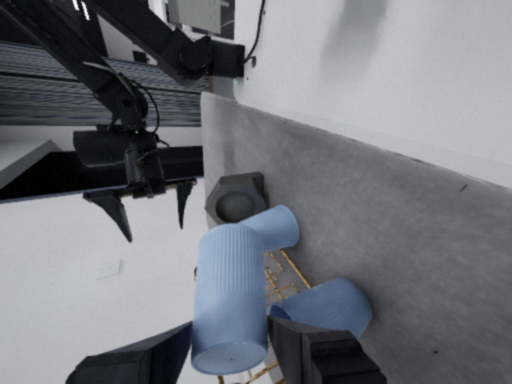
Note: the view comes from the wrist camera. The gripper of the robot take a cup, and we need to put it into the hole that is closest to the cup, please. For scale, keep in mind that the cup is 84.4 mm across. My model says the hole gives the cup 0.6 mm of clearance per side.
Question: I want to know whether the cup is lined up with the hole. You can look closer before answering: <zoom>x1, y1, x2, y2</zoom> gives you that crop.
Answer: <zoom>110, 70, 410, 370</zoom>
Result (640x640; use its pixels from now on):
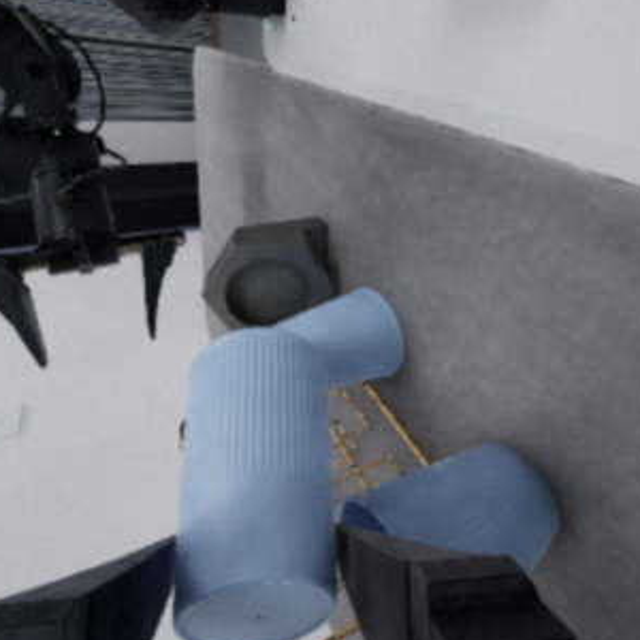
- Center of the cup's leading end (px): [259, 381]
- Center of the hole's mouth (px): [268, 296]
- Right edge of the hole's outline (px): [311, 295]
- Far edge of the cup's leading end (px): [260, 428]
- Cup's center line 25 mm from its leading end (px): [259, 416]
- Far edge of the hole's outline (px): [268, 329]
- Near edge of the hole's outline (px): [269, 258]
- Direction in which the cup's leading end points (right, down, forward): [-0.12, -0.46, 0.88]
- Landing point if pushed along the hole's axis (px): [261, 266]
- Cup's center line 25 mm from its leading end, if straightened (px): [258, 418]
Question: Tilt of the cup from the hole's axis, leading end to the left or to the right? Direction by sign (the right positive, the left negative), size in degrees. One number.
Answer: 0
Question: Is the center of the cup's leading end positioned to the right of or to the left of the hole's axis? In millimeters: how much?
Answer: 7 mm left
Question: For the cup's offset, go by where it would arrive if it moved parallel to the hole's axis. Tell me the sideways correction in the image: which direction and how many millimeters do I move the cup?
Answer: Right, 7 mm
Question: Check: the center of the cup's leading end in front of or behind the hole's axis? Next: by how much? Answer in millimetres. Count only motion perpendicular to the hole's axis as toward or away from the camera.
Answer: Hard to tell from this view: somewhere between 43 mm in front and 32 mm in front. I'd look again from closer, or from another side.
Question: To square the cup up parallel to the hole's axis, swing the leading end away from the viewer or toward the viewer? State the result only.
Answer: Toward
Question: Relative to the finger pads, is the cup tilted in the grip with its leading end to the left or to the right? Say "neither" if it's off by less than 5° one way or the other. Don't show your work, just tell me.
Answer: neither
